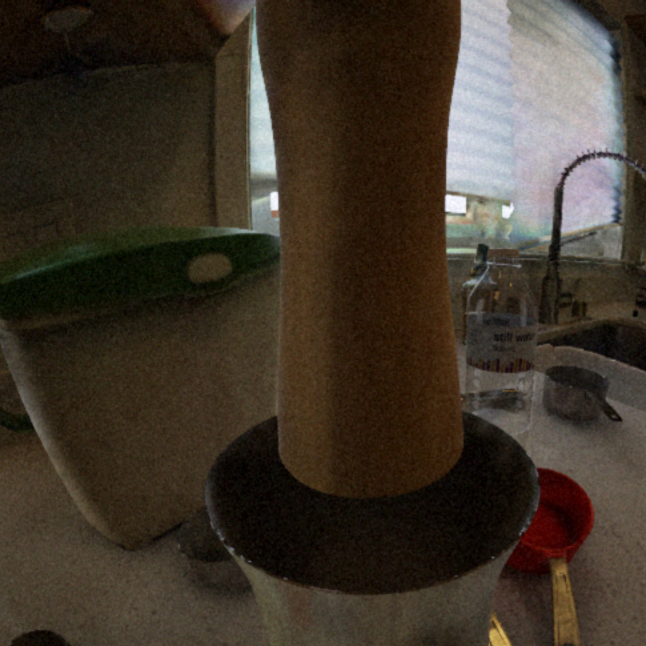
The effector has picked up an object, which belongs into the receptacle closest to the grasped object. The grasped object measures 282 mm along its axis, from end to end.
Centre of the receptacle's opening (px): [371, 466]
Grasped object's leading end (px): [371, 445]
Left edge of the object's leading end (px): [282, 449]
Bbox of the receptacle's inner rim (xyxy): [207, 400, 534, 591]
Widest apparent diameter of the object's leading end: 180 px
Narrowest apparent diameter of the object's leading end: 97 px
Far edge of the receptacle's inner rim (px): [369, 400]
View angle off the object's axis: 58.3°
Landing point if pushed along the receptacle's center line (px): [371, 465]
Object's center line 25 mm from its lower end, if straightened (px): [368, 340]
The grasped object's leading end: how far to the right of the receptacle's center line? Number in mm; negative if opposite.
+0.1
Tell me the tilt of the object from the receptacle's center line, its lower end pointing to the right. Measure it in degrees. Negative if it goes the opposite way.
+1.2
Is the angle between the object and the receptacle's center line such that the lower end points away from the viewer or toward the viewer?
Away
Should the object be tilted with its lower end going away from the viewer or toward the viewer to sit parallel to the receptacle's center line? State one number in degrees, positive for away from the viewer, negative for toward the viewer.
-1.9
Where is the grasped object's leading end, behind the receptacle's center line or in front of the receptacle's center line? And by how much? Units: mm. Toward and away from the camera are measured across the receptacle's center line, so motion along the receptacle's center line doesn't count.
Behind, 0.2 mm
